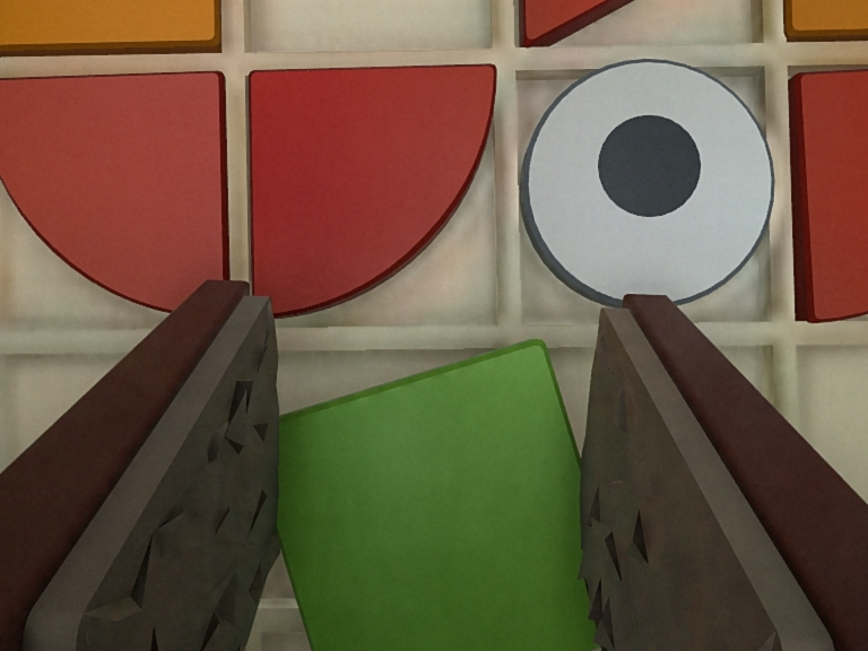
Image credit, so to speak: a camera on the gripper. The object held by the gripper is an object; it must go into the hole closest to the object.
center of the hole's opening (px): (376, 478)
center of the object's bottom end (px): (439, 521)
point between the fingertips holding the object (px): (431, 424)
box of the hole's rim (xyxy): [249, 346, 505, 610]
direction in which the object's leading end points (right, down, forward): [0.00, 0.01, 1.00]
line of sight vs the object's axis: 12°
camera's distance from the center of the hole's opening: 9.1 cm
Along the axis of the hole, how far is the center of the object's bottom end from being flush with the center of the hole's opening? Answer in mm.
Can't tell exactly when looking along the axis: roughly 5 to 16 mm. A look from the side would help.
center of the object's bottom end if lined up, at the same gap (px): (363, 501)
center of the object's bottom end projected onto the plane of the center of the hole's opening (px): (440, 495)
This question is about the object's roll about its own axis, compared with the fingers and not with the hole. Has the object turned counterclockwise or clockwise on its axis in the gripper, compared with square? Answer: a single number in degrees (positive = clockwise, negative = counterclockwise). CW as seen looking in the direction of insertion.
-19
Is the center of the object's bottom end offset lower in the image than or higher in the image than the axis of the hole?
lower
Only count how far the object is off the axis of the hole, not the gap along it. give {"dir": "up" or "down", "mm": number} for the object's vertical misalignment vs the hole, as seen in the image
{"dir": "down", "mm": 1.7}
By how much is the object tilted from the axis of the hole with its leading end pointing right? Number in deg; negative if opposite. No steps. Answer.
-1
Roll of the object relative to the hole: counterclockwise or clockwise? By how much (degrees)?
counterclockwise, 16°
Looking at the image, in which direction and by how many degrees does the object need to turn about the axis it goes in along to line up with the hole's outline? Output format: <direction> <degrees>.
clockwise 16
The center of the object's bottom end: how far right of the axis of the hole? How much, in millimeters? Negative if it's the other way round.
6.7
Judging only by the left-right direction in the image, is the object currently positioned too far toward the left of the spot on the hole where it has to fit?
No
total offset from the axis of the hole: 6.9 mm
